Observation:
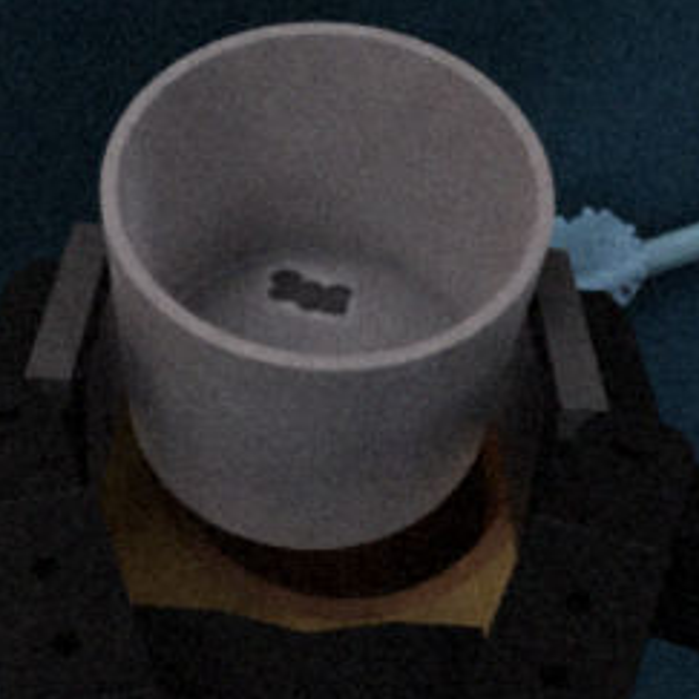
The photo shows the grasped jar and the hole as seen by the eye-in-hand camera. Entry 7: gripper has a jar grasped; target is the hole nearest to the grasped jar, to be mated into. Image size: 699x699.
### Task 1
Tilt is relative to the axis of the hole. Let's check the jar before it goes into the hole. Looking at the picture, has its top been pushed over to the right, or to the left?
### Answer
Left

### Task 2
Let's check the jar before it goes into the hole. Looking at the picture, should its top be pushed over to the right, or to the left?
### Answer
Right

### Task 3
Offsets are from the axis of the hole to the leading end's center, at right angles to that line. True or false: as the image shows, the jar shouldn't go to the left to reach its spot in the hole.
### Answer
True

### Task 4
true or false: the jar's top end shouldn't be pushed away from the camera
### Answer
true

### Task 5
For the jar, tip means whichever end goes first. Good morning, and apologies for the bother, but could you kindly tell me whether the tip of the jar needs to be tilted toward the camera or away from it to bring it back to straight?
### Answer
Away
